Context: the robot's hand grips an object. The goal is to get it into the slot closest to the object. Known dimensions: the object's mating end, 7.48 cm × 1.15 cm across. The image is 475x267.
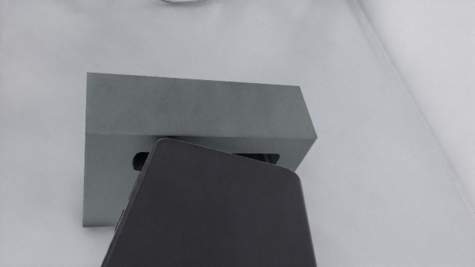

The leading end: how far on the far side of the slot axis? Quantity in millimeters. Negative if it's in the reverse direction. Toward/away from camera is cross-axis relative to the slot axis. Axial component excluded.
-15
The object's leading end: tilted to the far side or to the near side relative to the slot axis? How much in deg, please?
Far side, 29.0 deg
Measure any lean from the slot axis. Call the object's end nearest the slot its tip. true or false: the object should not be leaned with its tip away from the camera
true
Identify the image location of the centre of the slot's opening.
(208, 162)
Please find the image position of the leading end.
(226, 160)
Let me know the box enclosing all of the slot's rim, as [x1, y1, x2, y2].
[130, 151, 281, 171]
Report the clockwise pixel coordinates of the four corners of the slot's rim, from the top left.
(133, 151), (281, 153), (271, 170), (130, 171)
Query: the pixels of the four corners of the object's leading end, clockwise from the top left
(165, 135), (291, 167), (285, 184), (161, 153)
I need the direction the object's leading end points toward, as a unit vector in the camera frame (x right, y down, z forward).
[0.02, -0.43, 0.90]
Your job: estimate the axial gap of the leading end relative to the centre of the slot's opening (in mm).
11 mm
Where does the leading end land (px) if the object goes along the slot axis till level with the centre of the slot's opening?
(223, 143)
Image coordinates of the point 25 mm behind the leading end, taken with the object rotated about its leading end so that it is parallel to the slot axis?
(235, 204)
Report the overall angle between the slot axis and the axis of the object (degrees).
30.1 deg
